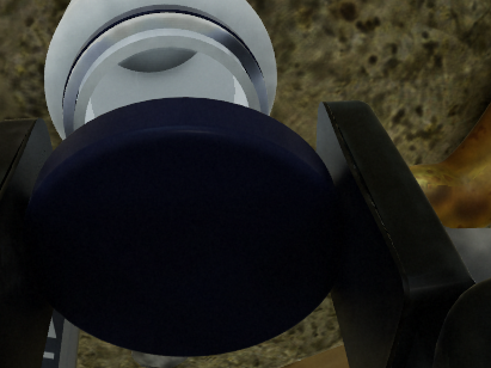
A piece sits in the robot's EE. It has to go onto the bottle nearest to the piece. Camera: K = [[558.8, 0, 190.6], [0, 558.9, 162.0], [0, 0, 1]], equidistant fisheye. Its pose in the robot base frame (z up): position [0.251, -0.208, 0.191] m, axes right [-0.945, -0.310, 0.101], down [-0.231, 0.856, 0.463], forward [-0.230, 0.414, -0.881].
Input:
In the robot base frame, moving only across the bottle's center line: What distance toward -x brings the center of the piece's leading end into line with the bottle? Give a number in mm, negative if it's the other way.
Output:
0

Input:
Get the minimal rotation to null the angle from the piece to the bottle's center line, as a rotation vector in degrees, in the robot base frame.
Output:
[10, -2, 0]

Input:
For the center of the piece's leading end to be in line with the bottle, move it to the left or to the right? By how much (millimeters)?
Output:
0 mm

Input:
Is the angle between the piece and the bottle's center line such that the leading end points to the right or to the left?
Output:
right

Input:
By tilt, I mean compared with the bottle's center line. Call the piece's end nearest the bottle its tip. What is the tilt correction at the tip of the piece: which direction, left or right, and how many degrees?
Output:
Left, 6.5°

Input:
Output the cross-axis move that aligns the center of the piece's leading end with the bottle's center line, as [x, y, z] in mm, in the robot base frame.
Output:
[0.0, 0.0, 0.0]

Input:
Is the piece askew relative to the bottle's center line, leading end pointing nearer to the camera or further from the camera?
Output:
nearer

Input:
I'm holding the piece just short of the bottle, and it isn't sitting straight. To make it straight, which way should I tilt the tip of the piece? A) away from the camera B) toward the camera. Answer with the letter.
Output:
A

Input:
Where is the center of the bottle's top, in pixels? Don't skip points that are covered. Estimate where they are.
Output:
(168, 127)

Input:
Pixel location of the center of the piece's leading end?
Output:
(184, 230)

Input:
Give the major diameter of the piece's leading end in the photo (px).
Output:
306 px

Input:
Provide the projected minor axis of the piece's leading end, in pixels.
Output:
227 px

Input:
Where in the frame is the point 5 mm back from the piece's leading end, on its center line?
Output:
(184, 260)

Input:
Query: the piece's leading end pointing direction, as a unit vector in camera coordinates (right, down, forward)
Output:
[-0.01, -0.60, 0.80]

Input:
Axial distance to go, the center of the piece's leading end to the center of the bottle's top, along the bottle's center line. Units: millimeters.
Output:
32 mm

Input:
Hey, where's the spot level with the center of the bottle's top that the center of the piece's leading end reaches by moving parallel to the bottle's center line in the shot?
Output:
(168, 127)

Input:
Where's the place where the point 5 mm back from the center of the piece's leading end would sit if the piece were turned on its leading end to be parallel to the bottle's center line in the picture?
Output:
(188, 255)
